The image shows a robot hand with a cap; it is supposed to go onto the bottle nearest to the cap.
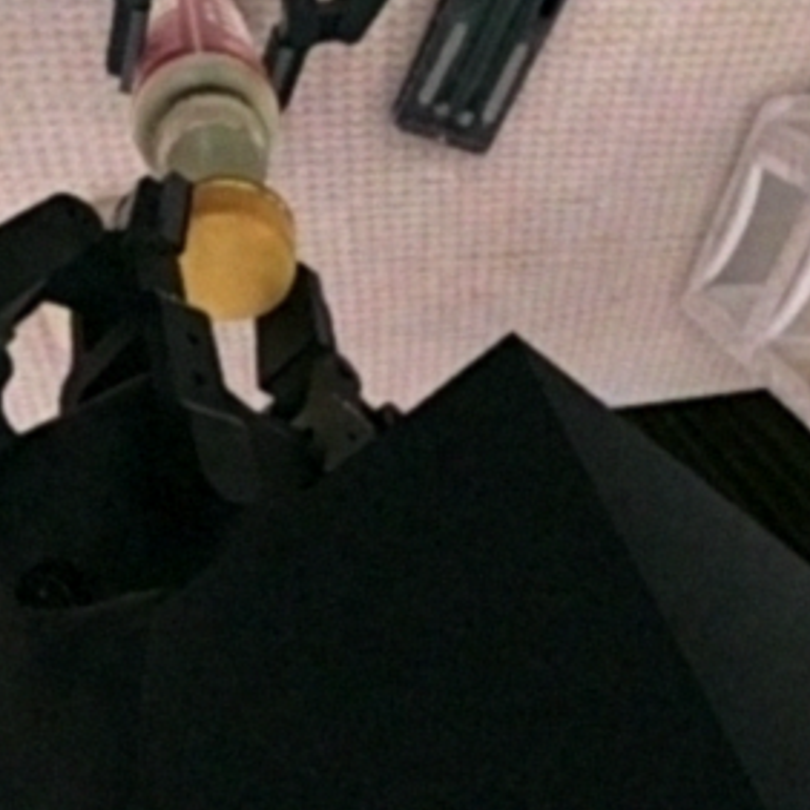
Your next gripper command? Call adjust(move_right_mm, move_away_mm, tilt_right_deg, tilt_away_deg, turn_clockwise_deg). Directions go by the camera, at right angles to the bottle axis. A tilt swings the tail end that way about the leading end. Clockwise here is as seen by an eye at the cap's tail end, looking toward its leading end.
adjust(-1.9, -11.2, 10, -5, 0)
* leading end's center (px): [229, 233]
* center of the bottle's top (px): [213, 171]
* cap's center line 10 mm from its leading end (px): [226, 253]
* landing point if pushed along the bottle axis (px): [224, 202]
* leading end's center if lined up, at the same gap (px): [217, 200]
